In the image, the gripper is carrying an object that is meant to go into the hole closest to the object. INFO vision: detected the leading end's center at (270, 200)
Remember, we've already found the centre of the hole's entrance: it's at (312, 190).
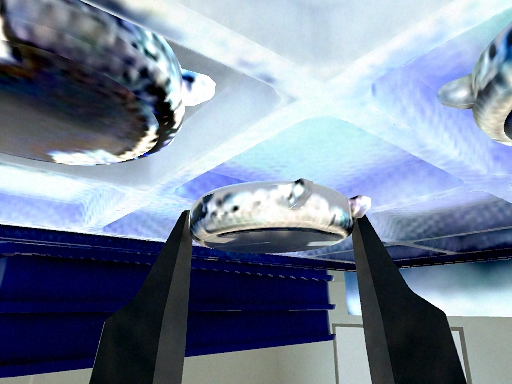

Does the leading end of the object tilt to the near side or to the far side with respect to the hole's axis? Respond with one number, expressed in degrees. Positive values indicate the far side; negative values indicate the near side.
0
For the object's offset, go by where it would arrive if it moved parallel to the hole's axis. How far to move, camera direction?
4 mm toward the camera.
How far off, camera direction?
4 mm too far from the camera.
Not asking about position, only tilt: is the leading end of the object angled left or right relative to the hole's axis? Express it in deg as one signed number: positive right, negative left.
-1
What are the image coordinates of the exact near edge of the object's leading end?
(264, 175)
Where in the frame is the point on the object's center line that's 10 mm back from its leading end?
(271, 234)
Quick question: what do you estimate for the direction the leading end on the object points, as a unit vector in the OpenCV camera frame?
[-0.02, -0.95, 0.31]
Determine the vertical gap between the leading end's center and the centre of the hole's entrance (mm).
1 mm
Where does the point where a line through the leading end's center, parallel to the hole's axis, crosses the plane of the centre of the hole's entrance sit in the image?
(270, 195)
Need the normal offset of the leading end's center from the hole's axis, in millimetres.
13 mm
